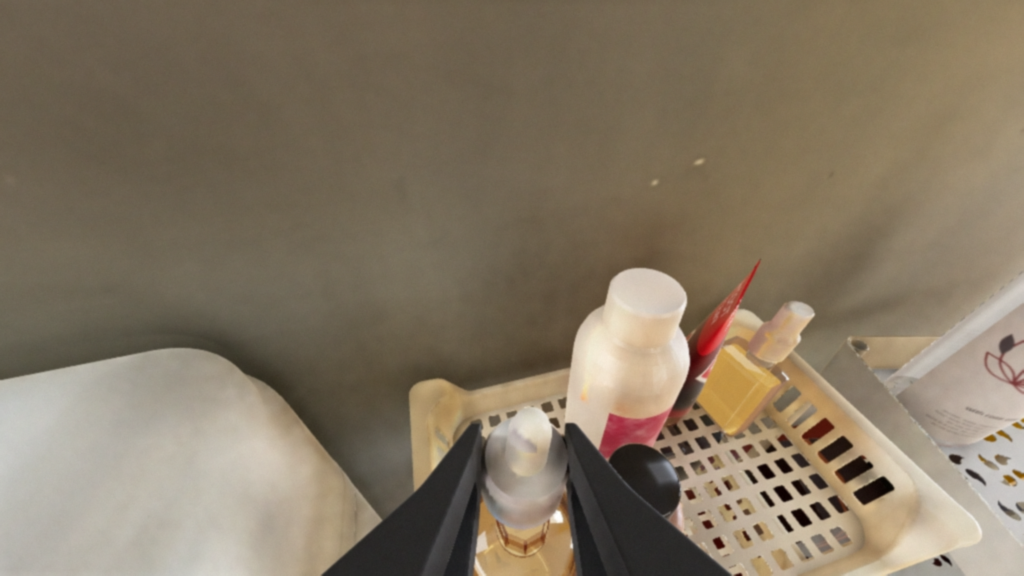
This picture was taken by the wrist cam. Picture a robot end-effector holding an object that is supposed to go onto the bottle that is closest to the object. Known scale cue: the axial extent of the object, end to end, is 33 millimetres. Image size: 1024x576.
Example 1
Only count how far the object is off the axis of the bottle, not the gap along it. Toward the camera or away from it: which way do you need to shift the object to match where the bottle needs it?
Away
